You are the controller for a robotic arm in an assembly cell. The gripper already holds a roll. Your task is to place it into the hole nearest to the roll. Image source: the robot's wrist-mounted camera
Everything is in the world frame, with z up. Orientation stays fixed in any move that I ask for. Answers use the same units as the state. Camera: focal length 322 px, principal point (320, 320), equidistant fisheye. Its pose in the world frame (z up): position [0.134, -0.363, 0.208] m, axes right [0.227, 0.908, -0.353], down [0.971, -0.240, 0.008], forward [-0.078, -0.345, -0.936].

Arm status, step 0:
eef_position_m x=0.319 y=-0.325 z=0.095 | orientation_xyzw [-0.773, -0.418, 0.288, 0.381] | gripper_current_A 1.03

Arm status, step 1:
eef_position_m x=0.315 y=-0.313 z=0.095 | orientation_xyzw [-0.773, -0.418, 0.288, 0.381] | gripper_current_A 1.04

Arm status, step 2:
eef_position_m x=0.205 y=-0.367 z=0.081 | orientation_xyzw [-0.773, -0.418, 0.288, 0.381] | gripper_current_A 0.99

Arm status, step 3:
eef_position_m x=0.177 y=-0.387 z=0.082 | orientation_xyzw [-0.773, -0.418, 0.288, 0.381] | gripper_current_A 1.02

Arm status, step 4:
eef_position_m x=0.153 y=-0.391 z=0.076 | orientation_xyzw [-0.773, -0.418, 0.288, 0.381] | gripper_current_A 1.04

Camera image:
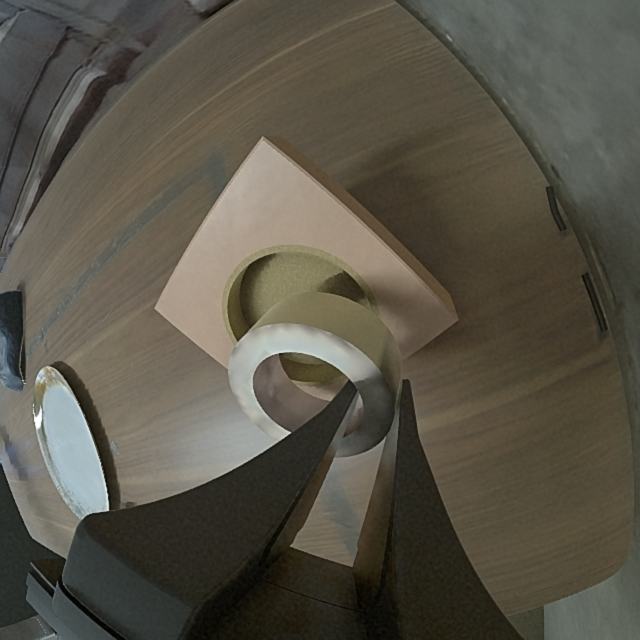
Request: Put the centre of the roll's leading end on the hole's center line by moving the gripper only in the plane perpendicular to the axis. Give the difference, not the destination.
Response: x=-0.013 y=-0.011 z=0.008

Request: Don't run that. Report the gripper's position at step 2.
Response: x=0.205 y=-0.367 z=0.081

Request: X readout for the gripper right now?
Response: 0.153

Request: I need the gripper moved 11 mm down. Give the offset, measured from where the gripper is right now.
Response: x=0.000 y=0.000 z=-0.011
